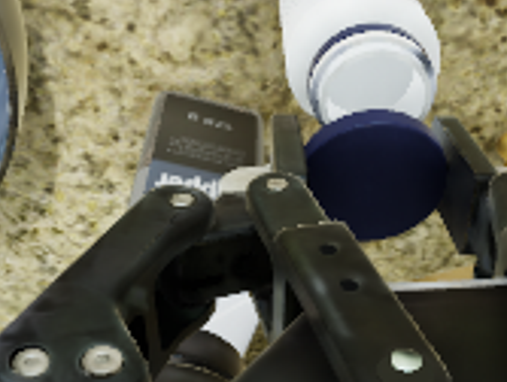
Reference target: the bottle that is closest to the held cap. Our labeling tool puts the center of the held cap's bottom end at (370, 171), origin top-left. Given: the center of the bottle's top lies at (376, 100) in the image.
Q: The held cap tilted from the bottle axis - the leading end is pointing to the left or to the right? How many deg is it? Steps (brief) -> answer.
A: Leading end at (370, 171)
10 mm back along its center line: (376, 197)
If it were straight, that would be at (376, 196)
The difference has a component of 0.5 px to the left
At about 4.12 px/mm, that's 0.5 / 4.12 = 0.1 mm
Its rear end leans asin(0.1 / 10) = 1° that way, so its leading end points to the right
Answer: Right, 1 degree
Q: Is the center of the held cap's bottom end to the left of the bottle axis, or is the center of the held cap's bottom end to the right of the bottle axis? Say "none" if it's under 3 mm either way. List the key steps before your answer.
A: Leading end at (370, 171), bottle at (376, 100)
Gap along the axis ≈ 28.4 mm
Pushed straight on, it lands at (354, 112)
Its miss has a component of 24.2 px to the left
Scale that way ≈ 3.44 px/mm
Offset = 24.2 / 3.44 = 7.0 mm
Answer: Left
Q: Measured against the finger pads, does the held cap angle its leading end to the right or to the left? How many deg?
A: 0 degrees
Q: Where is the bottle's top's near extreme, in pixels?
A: (362, 51)
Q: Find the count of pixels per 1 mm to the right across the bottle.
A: 3.5
